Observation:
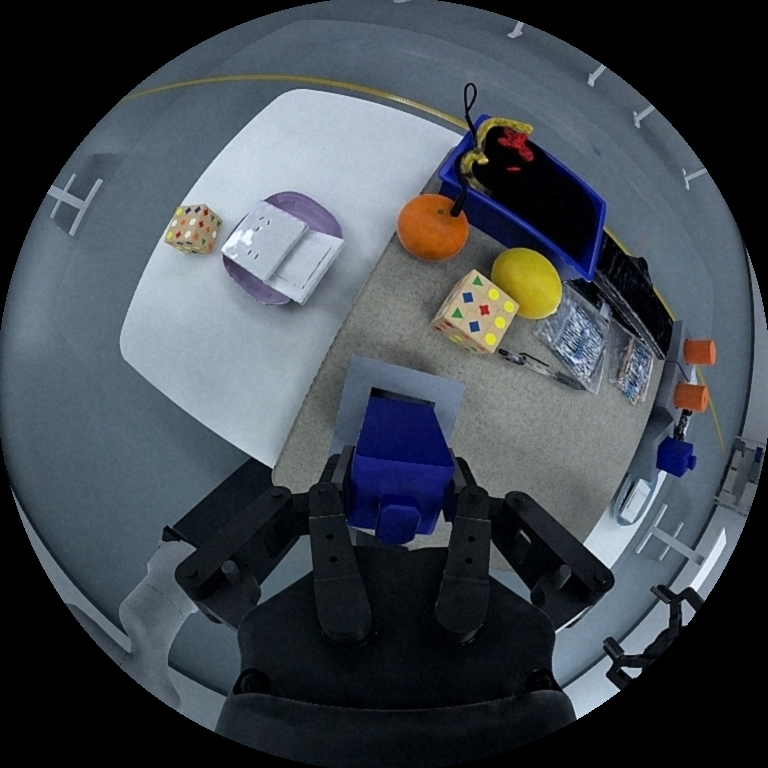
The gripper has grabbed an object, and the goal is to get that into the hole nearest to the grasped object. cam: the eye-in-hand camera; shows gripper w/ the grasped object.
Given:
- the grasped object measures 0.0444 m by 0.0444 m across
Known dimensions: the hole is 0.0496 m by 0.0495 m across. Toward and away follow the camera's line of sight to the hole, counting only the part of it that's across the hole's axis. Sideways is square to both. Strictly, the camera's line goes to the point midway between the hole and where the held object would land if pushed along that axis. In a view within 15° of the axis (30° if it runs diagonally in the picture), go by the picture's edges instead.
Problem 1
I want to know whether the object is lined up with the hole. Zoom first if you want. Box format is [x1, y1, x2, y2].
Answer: [270, 340, 470, 540]
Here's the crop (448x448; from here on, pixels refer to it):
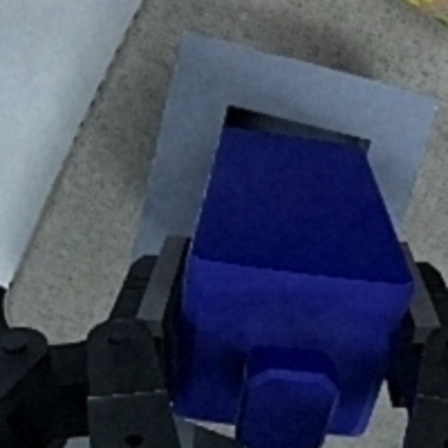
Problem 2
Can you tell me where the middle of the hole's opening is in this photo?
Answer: [282, 193]
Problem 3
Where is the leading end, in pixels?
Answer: [282, 200]
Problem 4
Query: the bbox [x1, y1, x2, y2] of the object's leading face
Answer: [205, 124, 364, 267]
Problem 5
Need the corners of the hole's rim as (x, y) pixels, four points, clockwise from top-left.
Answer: [227, 103], [372, 139], [332, 275], [192, 245]
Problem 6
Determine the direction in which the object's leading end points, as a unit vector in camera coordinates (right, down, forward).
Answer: [0.03, -0.27, 0.96]
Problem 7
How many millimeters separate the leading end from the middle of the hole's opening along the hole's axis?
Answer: Can't tell exactly from this far: probably 2 to 23 mm. A closer look would settle it.
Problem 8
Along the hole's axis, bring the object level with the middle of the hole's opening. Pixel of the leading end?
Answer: [280, 193]
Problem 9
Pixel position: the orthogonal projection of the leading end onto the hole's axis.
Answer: [284, 200]
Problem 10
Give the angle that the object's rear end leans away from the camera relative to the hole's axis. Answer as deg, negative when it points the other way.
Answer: 8.3
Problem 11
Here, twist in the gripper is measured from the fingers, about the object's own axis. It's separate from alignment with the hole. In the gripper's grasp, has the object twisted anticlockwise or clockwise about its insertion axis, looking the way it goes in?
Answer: Clockwise
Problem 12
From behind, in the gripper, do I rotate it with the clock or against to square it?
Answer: against
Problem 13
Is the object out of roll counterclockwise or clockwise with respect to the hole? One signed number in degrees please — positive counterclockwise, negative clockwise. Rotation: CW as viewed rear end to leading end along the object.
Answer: 6.2
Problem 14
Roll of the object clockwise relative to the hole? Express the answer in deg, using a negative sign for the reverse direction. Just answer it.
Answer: -6.2
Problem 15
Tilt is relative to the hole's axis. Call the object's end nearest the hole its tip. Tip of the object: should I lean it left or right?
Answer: Left.
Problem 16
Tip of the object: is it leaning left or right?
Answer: Right.
